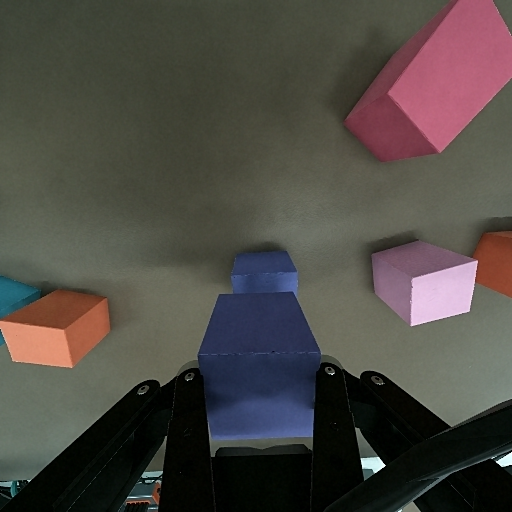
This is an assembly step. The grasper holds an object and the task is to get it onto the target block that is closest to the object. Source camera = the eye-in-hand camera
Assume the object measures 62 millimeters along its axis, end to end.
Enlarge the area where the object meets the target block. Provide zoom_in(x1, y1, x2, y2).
zoom_in(130, 230, 380, 480)
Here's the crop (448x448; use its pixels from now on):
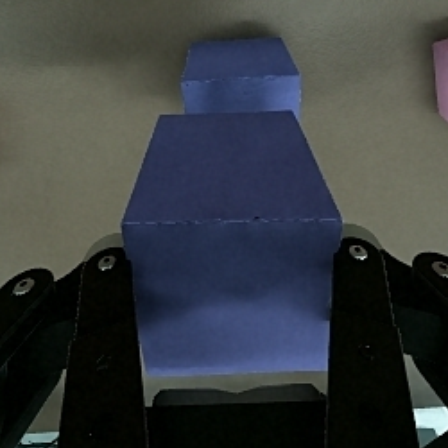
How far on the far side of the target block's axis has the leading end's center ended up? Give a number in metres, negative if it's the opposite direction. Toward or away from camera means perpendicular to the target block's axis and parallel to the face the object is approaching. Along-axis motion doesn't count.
+0.0035
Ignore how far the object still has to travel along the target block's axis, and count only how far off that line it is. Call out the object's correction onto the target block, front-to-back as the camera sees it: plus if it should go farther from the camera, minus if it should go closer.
-3.5 mm
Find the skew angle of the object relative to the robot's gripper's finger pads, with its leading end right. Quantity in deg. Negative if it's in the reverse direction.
-1
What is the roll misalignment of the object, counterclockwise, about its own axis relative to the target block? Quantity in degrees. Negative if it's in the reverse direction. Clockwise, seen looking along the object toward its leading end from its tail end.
-1
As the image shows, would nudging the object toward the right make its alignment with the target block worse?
No
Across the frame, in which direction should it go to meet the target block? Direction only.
right
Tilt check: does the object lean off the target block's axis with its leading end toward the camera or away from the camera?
Away
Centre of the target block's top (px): (243, 128)
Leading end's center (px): (228, 167)
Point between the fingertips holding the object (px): (231, 198)
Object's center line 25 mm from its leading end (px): (230, 207)
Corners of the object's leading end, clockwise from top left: (158, 114), (292, 107), (291, 215), (171, 221)
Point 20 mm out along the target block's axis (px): (246, 154)
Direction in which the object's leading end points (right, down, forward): [-0.02, -0.26, 0.97]
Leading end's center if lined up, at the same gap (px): (247, 160)
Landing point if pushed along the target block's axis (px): (227, 135)
